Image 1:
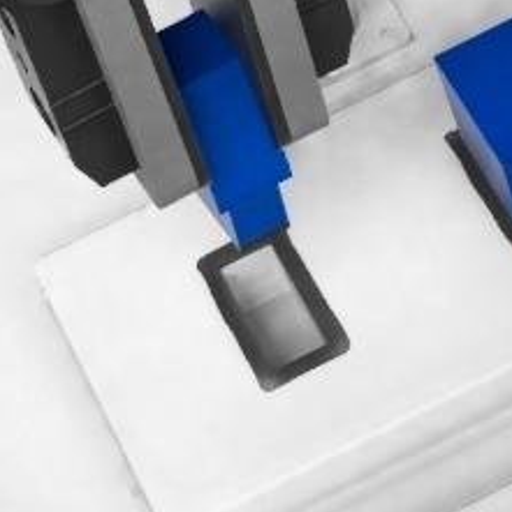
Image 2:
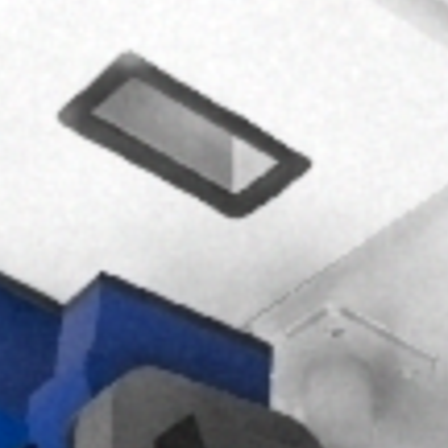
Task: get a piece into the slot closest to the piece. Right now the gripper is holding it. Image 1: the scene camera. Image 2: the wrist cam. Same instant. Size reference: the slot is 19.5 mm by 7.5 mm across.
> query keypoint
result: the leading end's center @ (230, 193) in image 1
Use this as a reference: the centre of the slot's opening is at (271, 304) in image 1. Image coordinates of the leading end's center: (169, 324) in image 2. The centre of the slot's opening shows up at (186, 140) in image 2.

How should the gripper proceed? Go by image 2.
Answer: Tilt the piece's rear end 3 degrees to the right and 3 degrees toward the viewer, pivoting on its leading end. Roll it 6 degrees clockwise, as seen from its rear end. Shift the piece 1.1 mm to the right. Then slide it straight in.
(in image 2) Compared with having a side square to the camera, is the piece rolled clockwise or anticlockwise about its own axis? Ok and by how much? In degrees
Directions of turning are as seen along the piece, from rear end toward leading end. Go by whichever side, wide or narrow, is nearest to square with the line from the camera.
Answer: Clockwise, 30 degrees
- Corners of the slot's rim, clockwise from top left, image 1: (216, 265), (269, 239), (328, 343), (274, 370)
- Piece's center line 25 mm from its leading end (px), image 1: (189, 56)
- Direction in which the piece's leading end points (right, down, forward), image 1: [0.20, 0.65, 0.73]
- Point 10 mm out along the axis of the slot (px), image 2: (184, 216)
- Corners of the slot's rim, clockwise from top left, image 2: (85, 116), (133, 75), (284, 165), (235, 202)
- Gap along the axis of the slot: 23.2 mm
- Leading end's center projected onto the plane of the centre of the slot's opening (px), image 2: (175, 139)
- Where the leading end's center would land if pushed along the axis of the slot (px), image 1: (278, 306)
